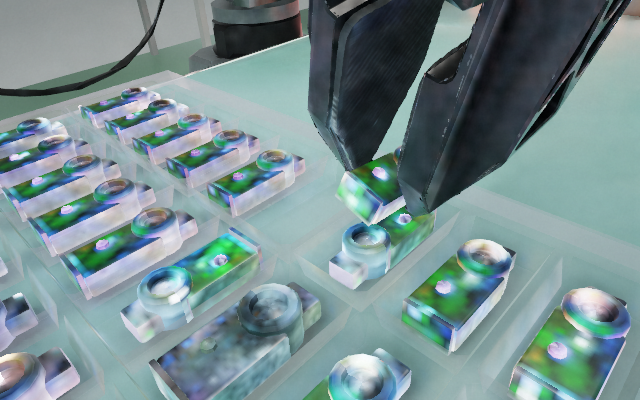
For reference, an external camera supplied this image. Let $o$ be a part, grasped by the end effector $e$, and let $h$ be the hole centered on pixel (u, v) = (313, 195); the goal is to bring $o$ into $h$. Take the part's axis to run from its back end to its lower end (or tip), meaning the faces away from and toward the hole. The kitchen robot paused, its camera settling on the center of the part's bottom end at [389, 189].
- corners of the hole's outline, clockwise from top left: [232, 213], [334, 156], [388, 178], [286, 247]
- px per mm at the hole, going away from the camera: 2.0
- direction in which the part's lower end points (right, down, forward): [-0.29, 0.70, 0.66]
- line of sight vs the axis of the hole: 56.3°
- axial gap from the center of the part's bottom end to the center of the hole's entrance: 4.7 mm
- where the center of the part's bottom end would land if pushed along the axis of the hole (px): [388, 203]

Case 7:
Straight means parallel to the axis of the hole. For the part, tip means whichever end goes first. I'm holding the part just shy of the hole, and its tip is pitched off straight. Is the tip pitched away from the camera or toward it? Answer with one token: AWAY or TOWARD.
AWAY

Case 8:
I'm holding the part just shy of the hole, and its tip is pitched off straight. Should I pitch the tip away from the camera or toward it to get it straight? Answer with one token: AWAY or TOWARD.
TOWARD

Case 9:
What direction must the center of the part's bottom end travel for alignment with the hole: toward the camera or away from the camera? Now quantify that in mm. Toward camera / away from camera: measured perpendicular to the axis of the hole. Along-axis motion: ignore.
away, 4.5 mm

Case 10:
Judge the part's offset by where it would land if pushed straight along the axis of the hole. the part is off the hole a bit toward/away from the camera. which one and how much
toward, 4.5 mm

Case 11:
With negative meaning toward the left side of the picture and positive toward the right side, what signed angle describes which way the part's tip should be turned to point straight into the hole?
+20.2°

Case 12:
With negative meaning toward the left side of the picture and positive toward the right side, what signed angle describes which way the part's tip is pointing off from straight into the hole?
-20.2°
